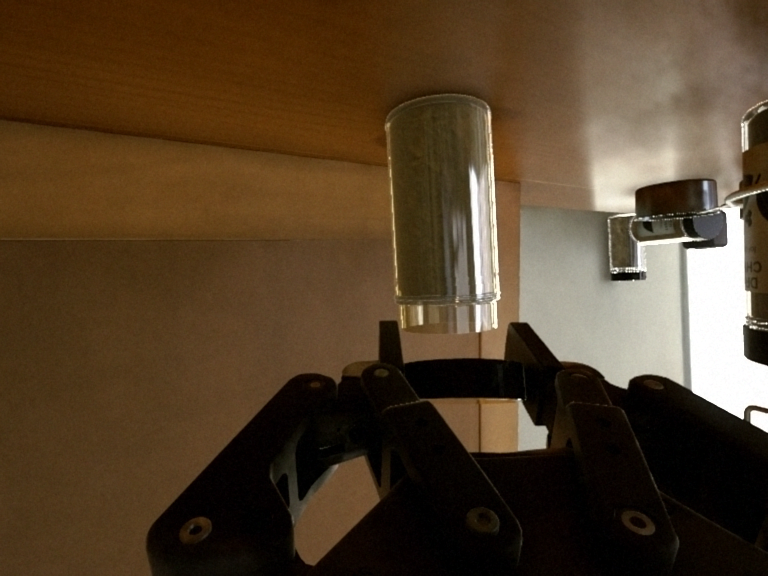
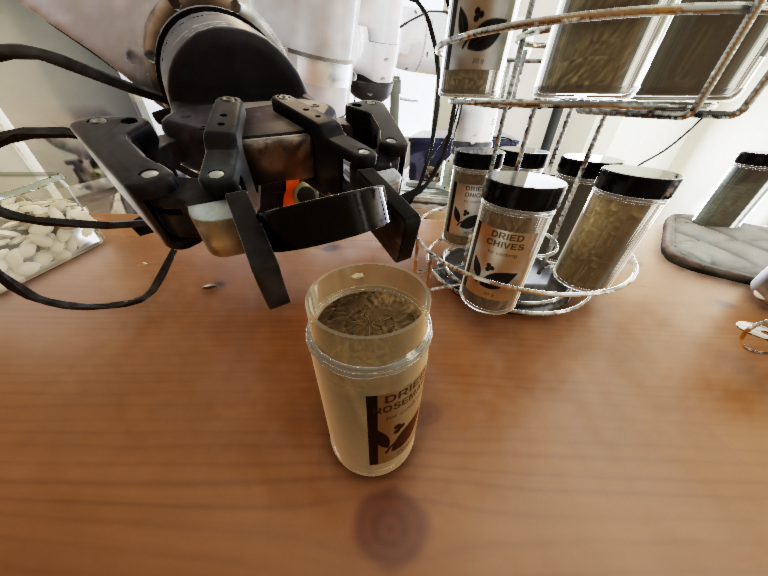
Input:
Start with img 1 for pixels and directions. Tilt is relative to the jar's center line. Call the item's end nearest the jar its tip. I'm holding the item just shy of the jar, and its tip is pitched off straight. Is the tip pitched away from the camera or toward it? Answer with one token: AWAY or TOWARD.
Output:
AWAY

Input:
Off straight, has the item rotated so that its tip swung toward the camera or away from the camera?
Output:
Away from the camera

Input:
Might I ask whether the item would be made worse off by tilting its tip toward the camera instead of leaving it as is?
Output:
No

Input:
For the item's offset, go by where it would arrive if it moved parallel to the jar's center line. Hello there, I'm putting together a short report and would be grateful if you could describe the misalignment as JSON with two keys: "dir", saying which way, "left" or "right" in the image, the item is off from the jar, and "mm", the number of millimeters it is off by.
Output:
{"dir": "right", "mm": 3}

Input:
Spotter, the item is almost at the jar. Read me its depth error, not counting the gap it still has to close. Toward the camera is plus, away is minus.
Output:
+26 mm

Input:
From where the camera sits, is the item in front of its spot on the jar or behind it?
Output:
in front

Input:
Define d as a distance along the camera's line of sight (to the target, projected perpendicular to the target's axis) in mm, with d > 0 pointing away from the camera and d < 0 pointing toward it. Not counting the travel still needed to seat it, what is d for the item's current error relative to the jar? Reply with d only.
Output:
-26
